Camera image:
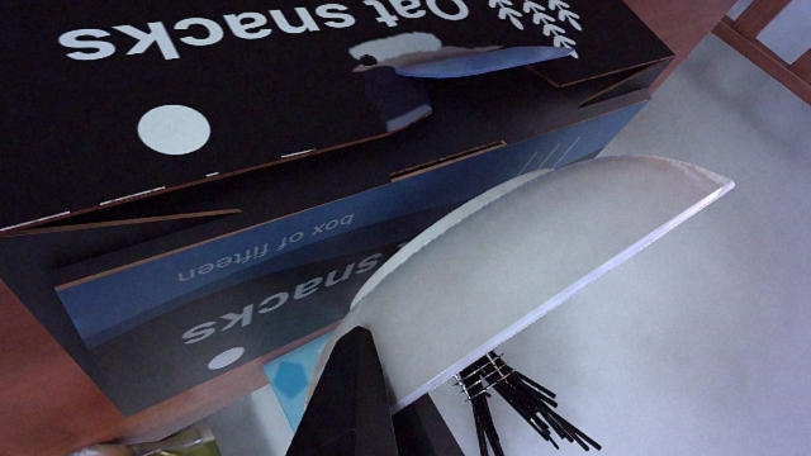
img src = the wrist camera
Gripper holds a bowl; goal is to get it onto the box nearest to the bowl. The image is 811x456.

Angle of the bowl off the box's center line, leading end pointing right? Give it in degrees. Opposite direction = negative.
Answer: -1
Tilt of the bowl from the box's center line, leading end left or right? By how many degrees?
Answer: left, 1 deg
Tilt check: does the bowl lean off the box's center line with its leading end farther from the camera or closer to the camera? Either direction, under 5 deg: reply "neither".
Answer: neither
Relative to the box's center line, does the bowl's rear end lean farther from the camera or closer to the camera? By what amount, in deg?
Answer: farther, 1 deg
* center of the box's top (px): (401, 252)
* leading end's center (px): (457, 249)
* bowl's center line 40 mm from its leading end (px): (515, 333)
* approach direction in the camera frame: [-0.51, -0.80, 0.32]
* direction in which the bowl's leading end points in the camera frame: [-0.53, -0.79, 0.30]
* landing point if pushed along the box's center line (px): (442, 227)
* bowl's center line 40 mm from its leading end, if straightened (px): (514, 334)
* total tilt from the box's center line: 1 deg
